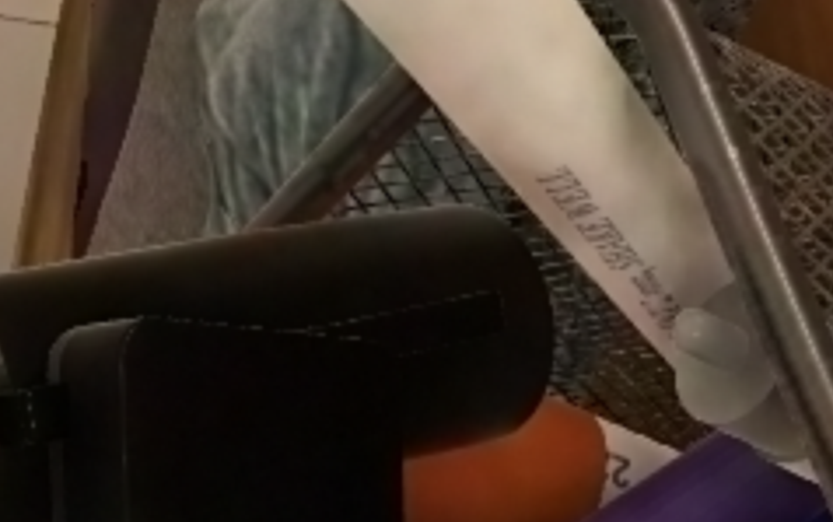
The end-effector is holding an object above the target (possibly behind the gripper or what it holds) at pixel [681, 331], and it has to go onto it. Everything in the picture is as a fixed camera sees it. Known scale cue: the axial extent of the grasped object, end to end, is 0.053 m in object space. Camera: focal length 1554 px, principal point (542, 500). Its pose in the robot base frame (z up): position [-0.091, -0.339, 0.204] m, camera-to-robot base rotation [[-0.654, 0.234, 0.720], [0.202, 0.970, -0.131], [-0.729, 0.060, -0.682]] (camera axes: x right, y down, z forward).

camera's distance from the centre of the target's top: 13.9 cm
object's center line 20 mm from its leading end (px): (261, 362)

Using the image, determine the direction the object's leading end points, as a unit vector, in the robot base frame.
[0.01, -0.16, -0.99]

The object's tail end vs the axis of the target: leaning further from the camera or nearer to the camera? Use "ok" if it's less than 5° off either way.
ok

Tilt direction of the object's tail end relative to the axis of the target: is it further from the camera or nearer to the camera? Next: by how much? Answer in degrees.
4° nearer
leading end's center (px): (469, 324)
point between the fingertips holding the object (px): (117, 356)

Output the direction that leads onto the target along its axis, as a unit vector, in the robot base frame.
[0.00, 0.00, -1.00]

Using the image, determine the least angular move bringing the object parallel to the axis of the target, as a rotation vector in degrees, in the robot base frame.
[9, 1, 0]
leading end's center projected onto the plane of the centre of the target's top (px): (683, 329)

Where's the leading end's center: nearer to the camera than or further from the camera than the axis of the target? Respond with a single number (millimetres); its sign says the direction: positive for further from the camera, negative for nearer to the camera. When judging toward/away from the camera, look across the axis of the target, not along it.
-0.2

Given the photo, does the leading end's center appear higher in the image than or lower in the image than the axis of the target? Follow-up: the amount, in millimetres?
0.1 mm higher
